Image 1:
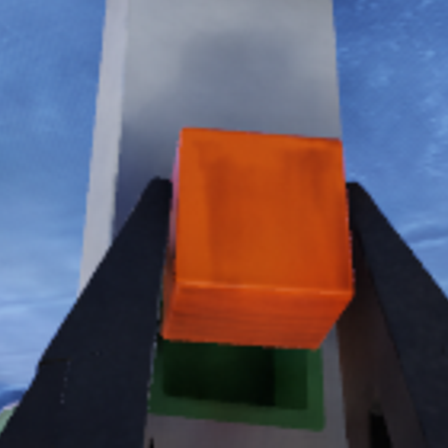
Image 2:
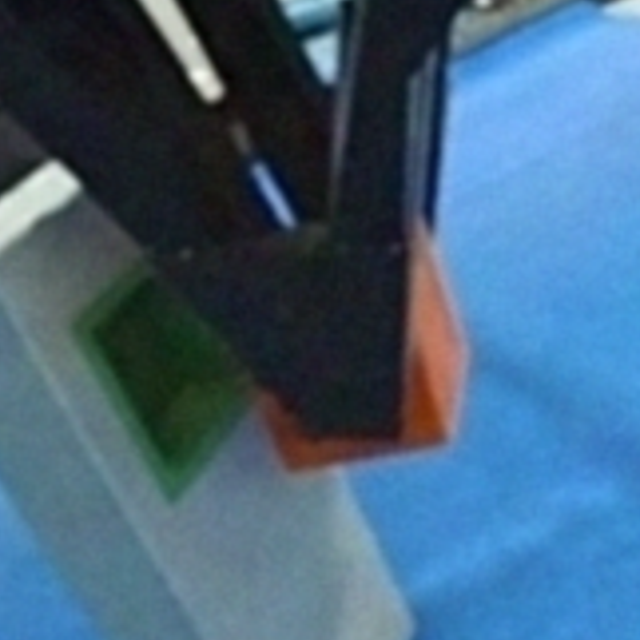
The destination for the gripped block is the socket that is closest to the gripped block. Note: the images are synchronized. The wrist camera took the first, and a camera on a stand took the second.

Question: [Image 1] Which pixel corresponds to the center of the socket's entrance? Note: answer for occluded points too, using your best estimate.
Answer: (236, 324)

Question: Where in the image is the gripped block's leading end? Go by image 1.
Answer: (240, 269)

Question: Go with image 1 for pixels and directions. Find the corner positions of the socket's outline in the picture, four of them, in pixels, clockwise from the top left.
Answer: (168, 241), (302, 261), (308, 411), (161, 395)

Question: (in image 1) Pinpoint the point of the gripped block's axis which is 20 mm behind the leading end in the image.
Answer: (258, 219)

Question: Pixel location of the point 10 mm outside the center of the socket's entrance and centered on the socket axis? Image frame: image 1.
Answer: (257, 309)

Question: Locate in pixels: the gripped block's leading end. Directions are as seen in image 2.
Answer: (277, 358)

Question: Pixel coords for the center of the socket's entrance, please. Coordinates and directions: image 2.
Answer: (177, 358)

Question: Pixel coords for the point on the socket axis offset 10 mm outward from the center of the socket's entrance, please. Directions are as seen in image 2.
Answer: (230, 349)

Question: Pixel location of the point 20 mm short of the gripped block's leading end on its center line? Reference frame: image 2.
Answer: (405, 331)

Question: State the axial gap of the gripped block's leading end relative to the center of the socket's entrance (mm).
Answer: 13.5 mm

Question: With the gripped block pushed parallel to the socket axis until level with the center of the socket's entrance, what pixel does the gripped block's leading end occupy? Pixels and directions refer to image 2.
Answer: (206, 369)

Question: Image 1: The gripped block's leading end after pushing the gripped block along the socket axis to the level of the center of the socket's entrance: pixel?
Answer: (213, 291)

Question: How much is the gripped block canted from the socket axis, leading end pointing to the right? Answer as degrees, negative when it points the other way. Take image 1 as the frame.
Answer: 13

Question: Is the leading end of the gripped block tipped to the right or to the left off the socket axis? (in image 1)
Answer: Right

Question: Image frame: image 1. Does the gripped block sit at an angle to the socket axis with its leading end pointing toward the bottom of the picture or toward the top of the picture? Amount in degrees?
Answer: Down, 4 deg

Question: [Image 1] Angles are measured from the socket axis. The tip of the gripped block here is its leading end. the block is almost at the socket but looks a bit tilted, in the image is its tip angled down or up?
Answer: its tip is angled down.

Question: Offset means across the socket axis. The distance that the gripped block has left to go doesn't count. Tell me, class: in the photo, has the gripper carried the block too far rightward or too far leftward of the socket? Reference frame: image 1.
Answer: It has carried it too far leftward.

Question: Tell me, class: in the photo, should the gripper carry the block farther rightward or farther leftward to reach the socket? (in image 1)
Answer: It should carry it farther rightward.

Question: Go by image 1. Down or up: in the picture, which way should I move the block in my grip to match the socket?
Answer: down

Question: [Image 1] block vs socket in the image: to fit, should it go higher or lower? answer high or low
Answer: low

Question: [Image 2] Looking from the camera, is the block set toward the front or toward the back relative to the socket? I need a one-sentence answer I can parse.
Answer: It is set toward the back.

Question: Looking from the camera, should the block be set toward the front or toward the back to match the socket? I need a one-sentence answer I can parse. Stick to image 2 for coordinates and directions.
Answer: It should be set toward the front.
